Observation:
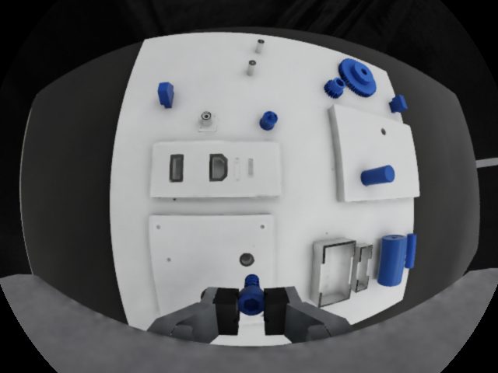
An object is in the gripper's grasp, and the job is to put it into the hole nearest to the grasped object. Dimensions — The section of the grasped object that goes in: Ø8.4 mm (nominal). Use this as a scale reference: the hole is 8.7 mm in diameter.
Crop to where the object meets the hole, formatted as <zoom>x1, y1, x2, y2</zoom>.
<zoom>190, 220, 290, 320</zoom>
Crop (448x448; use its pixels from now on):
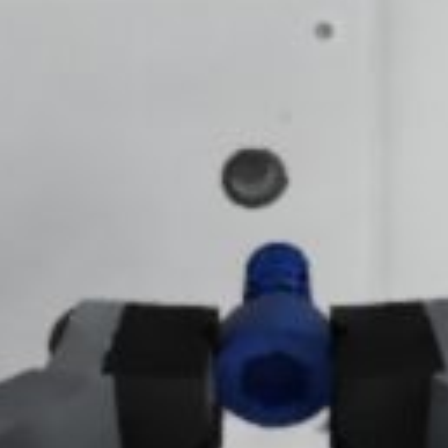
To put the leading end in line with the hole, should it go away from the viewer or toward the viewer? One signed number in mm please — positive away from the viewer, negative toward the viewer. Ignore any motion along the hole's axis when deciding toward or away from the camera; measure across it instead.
4.7
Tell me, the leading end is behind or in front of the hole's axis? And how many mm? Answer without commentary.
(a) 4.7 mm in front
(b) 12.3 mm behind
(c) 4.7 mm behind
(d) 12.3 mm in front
a
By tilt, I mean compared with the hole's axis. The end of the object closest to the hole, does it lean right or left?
It leans right.
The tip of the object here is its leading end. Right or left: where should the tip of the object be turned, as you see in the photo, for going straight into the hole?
left
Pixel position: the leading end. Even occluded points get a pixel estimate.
(277, 268)
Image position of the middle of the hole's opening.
(254, 178)
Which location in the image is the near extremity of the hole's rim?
(246, 158)
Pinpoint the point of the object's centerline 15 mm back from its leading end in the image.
(276, 320)
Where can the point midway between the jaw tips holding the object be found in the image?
(275, 352)
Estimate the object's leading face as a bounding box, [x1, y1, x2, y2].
[246, 240, 309, 295]
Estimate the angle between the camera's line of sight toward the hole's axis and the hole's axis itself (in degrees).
19 deg
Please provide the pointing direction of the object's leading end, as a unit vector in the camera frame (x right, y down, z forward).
[0.03, 0.08, 1.00]
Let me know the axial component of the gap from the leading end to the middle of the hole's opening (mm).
52.6 mm
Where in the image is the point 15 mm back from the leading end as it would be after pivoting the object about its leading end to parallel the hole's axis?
(296, 318)
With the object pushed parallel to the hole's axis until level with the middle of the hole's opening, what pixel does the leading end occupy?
(238, 159)
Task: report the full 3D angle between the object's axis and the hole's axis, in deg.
9 deg
